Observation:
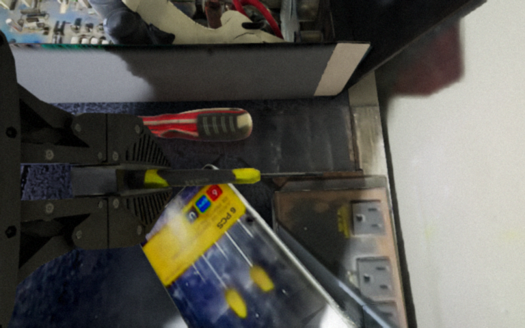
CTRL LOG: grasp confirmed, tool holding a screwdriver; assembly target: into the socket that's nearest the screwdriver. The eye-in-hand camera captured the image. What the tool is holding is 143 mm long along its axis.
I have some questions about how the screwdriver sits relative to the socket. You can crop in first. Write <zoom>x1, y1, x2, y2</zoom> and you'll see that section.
<zoom>80, 140, 190, 250</zoom>
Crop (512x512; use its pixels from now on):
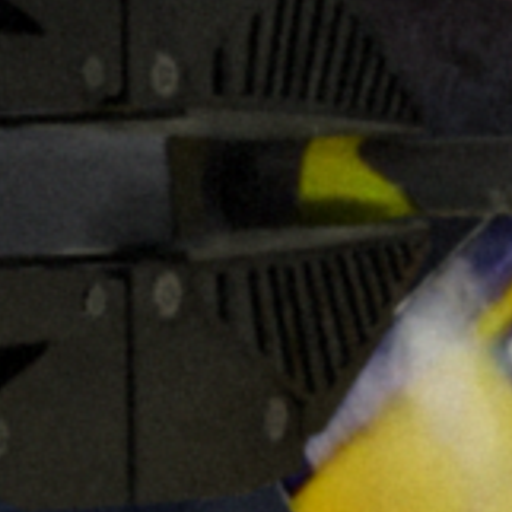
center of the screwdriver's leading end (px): [237, 184]
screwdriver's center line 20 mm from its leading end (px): [366, 180]
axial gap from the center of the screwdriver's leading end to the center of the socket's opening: 0.6 mm
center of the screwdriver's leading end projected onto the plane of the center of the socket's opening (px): [233, 184]
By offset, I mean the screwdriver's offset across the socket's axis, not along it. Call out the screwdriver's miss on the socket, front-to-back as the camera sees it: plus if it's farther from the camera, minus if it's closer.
+2.7 mm
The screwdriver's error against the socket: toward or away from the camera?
Away
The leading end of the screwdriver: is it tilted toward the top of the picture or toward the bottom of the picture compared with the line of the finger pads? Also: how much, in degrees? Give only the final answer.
1° up
